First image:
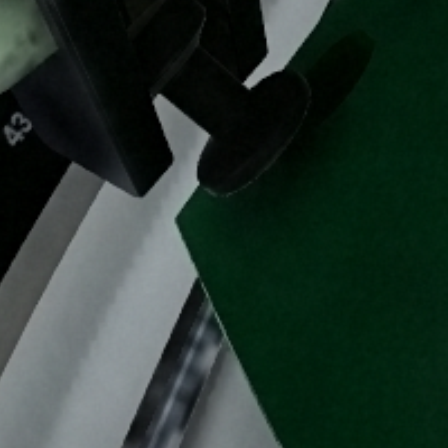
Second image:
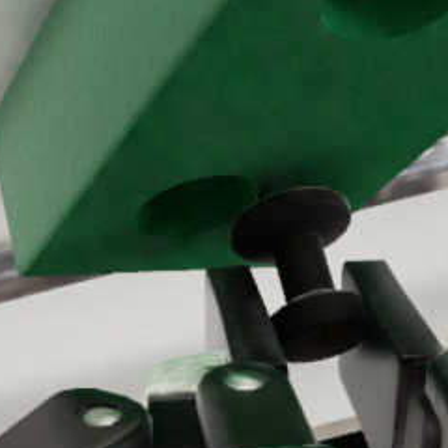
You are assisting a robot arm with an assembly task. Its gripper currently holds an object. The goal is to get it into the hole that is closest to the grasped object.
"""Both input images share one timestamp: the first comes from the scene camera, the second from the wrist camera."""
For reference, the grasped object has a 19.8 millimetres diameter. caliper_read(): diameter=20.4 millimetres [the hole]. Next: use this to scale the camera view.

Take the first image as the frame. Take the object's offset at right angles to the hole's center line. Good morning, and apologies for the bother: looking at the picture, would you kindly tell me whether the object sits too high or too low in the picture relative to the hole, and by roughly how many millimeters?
Too low, by 12 mm

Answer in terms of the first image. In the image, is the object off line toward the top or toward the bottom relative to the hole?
Toward the bottom

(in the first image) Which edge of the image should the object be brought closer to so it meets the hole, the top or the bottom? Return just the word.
top

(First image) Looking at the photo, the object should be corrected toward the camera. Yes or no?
No

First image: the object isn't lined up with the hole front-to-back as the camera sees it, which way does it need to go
back, away from the camera

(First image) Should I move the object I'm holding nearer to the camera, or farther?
I should move it farther.

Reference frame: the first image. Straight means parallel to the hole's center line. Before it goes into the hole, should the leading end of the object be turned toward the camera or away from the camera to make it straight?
toward

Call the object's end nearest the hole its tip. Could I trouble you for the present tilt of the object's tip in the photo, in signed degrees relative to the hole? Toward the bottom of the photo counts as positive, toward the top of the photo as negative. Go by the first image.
+3.6°
